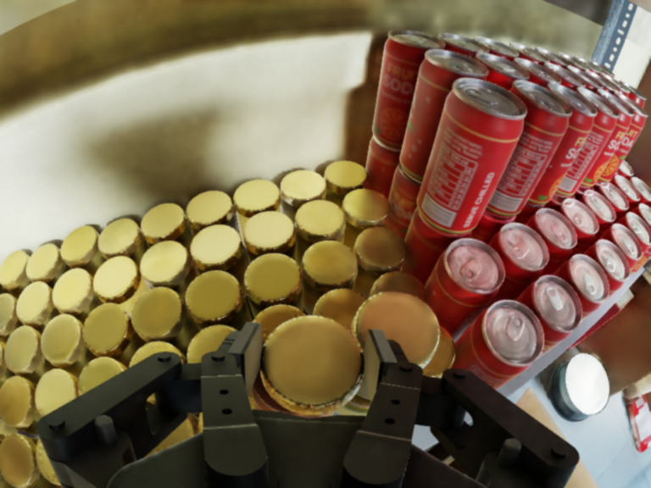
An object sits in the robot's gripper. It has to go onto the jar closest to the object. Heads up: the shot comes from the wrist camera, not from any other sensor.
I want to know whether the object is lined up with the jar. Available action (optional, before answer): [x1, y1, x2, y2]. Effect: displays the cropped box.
[210, 230, 440, 460]
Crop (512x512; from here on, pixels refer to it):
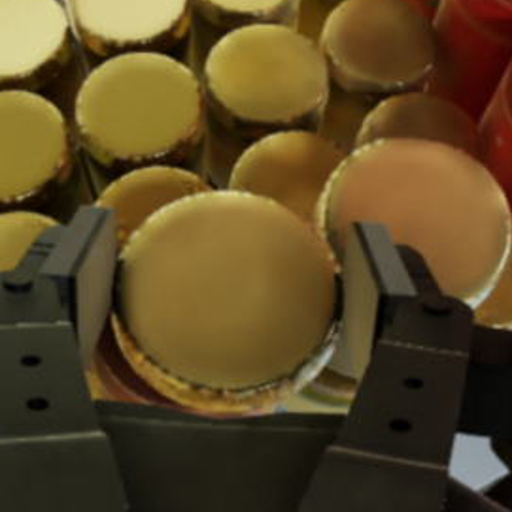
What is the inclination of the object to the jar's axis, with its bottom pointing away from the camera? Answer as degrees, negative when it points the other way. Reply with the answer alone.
-7
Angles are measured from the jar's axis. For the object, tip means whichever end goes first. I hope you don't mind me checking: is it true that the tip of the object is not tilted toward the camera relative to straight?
No
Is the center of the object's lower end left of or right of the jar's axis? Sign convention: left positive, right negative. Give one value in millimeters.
-10.0
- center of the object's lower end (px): (227,305)
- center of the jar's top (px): (182,310)
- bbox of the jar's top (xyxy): [88, 225, 277, 402]
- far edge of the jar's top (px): (179,225)
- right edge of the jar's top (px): (278,305)
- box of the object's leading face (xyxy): [112, 209, 341, 413]
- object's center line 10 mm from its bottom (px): (228,286)
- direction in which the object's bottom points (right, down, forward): [-0.06, 0.71, 0.70]
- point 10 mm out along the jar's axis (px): (180,297)
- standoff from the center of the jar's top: 4.6 mm
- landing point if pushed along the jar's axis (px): (226,311)
